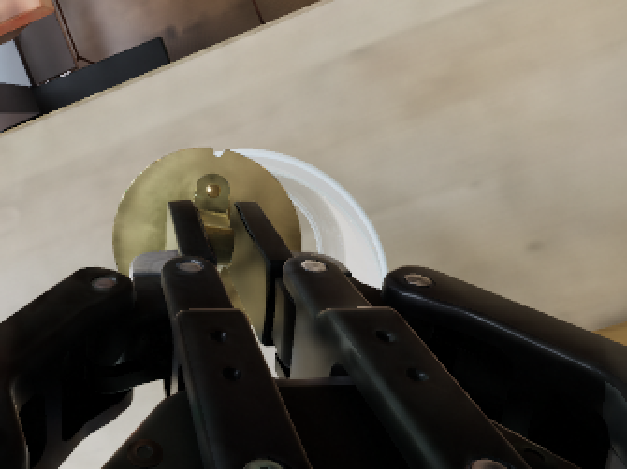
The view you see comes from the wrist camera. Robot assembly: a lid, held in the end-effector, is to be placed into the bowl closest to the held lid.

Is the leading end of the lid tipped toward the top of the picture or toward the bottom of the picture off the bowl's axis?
Down
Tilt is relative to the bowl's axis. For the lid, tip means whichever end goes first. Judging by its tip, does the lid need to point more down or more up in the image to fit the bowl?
up
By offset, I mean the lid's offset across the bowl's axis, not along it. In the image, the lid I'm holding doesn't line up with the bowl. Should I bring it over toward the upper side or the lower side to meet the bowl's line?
lower
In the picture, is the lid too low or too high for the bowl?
It's too high in the picture.
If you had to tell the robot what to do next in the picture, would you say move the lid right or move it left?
I'd say move it right.
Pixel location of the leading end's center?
[205, 239]
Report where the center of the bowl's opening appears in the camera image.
[245, 295]
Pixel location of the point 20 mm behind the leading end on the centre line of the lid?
[210, 245]
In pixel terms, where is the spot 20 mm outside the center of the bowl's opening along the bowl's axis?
[244, 315]
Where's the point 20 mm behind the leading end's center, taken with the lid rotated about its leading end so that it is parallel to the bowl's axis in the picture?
[199, 253]
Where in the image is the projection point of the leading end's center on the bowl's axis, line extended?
[245, 304]
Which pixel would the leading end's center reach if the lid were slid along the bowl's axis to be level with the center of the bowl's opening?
[207, 233]
